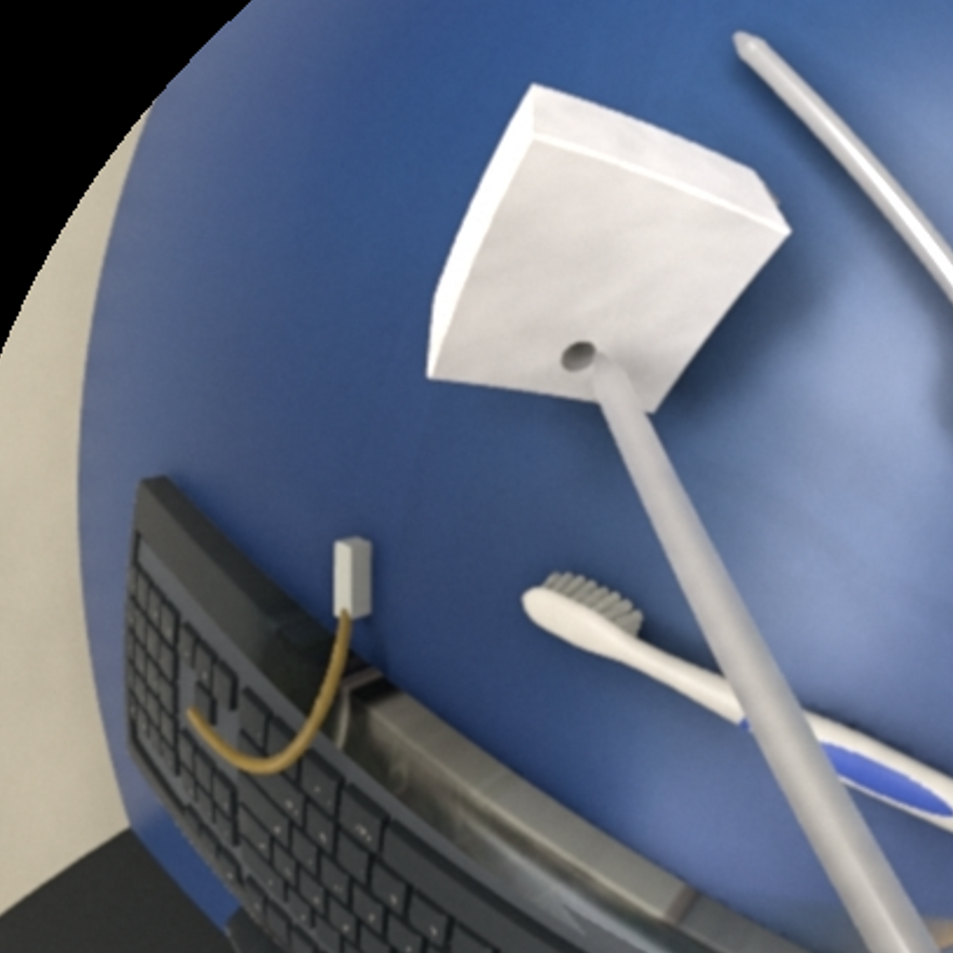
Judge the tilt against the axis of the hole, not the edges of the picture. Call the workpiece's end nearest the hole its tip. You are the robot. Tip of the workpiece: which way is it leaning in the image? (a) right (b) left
b
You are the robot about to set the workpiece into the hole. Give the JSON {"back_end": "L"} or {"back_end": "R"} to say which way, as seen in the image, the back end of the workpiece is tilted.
{"back_end": "R"}
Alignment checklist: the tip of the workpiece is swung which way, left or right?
left
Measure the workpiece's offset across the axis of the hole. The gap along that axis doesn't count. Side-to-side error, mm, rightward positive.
3.4 mm
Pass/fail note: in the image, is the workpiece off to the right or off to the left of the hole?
Off to the right
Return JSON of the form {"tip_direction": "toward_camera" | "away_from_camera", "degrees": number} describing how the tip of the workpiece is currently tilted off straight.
{"tip_direction": "away_from_camera", "degrees": 10}
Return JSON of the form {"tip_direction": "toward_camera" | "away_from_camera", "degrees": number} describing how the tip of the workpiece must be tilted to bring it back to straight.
{"tip_direction": "toward_camera", "degrees": 10}
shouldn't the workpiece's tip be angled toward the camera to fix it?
yes
